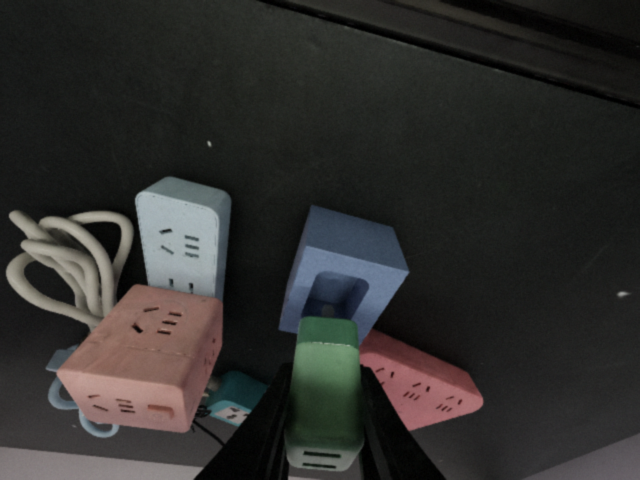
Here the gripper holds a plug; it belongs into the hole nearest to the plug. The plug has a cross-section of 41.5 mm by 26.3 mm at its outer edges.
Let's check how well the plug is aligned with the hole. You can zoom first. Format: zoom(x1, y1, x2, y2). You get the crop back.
zoom(180, 110, 550, 480)
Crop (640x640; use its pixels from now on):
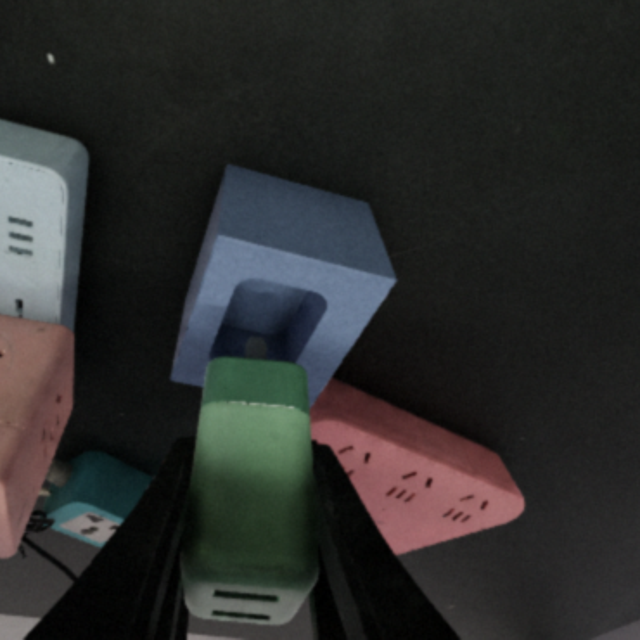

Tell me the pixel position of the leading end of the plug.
[254, 350]

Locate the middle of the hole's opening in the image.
[264, 332]

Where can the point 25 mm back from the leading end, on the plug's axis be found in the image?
[251, 430]

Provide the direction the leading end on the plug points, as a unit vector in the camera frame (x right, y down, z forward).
[0.06, -0.64, 0.77]

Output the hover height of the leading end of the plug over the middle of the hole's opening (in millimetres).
11.4

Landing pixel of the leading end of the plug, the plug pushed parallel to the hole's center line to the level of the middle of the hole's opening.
[255, 322]

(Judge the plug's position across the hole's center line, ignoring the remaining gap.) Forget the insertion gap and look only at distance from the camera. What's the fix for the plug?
Move it away from the camera.

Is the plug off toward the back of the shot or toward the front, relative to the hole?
Toward the front

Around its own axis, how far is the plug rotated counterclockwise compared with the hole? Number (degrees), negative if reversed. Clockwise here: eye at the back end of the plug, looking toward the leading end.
13

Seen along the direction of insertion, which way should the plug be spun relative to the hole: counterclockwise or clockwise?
It should be spun clockwise.

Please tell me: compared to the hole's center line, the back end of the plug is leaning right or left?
Left

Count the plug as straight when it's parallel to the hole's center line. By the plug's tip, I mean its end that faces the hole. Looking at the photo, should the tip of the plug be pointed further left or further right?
It should be pointed further left.

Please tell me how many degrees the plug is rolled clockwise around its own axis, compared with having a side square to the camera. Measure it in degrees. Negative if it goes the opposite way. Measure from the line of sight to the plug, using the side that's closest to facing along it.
3

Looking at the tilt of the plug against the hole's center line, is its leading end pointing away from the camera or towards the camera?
Towards

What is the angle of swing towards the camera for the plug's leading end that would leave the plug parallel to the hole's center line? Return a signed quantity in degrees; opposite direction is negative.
-4

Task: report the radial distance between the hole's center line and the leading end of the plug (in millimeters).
6.0
